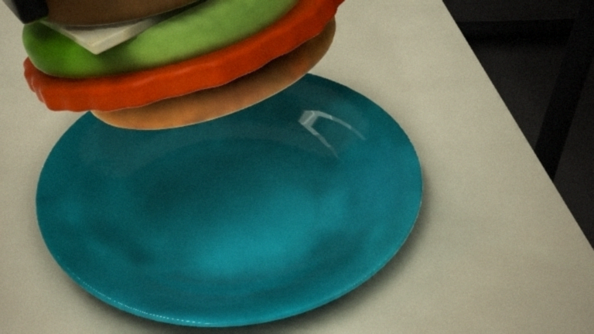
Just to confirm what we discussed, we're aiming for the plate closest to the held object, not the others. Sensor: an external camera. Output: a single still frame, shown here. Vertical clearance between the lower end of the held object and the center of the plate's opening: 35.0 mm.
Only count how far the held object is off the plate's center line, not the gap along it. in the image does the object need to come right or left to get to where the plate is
right
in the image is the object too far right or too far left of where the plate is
too far left
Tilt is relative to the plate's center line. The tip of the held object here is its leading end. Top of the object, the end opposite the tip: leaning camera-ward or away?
Away
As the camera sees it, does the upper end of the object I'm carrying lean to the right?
No
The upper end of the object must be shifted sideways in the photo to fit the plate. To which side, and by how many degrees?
Right, 17°
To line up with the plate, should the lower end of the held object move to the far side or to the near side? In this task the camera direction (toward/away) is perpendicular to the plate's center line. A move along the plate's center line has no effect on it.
far side
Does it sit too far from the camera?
No.
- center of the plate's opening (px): [225, 184]
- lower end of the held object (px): [216, 71]
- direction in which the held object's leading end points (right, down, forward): [0.30, 0.85, 0.44]
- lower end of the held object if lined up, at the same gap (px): [220, 69]
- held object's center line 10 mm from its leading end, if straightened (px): [214, 35]
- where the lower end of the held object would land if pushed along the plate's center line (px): [221, 186]
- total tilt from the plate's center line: 20 degrees
